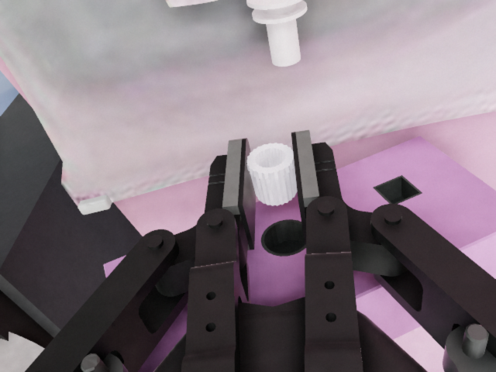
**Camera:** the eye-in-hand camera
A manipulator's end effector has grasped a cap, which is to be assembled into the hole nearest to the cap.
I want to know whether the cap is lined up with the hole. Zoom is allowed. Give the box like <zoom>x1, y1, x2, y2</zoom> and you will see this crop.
<zoom>180, 120, 360, 300</zoom>
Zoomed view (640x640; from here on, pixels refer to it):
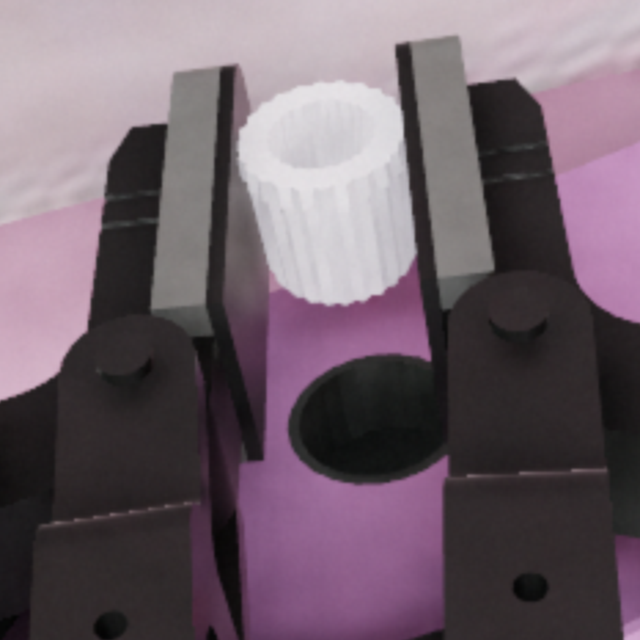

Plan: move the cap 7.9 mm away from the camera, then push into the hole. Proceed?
No. That move goes the wrong way. Swing the cap's tail end 3 degrees away from the camera, pivoting on its leading end. Move the cap 7.9 mm towards the camera. Then guide it straight in.

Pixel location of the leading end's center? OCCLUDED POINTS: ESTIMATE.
(345, 260)

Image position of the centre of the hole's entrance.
(377, 416)

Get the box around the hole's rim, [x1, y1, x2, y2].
[298, 361, 457, 475]

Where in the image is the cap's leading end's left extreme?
(272, 275)

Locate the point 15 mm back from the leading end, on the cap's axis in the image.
(324, 150)

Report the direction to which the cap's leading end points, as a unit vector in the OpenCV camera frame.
[0.18, 0.74, 0.65]

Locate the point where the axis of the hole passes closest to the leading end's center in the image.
(354, 308)

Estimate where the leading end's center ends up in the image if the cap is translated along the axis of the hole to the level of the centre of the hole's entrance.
(367, 367)
